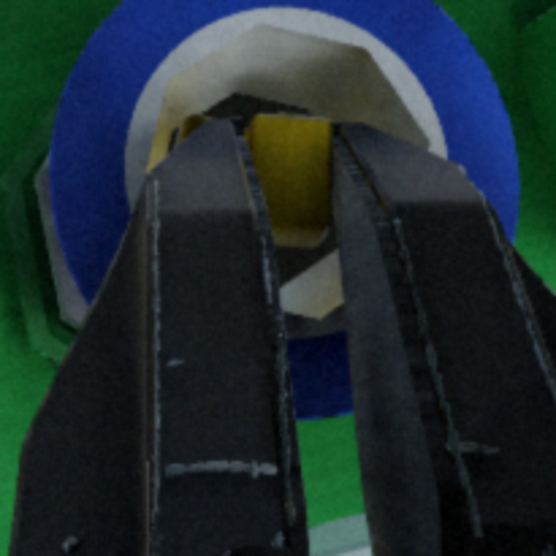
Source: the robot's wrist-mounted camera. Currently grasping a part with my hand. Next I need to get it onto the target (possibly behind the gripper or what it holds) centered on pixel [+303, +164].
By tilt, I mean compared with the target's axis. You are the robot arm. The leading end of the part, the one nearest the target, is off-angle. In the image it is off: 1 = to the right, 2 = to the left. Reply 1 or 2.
1

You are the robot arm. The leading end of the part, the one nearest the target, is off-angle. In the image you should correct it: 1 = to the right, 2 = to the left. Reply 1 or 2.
2

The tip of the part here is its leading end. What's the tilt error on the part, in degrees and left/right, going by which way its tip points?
6° right

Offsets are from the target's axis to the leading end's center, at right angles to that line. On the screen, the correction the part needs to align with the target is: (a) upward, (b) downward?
(a) upward

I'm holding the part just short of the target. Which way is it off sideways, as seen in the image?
Left.

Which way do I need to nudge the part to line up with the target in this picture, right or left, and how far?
Right, 3.7 mm

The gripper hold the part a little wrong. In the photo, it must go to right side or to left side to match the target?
Right side

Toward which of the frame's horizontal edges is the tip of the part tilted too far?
Toward the bottom edge

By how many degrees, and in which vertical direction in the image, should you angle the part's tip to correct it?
9° up

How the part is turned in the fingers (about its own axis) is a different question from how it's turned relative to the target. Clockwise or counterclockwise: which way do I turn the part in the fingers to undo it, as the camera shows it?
counterclockwise

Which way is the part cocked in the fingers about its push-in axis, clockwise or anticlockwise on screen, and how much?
clockwise, 6°

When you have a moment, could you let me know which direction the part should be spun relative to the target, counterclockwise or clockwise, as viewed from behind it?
Clockwise

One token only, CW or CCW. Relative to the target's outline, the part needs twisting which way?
CW

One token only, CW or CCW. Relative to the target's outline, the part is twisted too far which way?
CCW
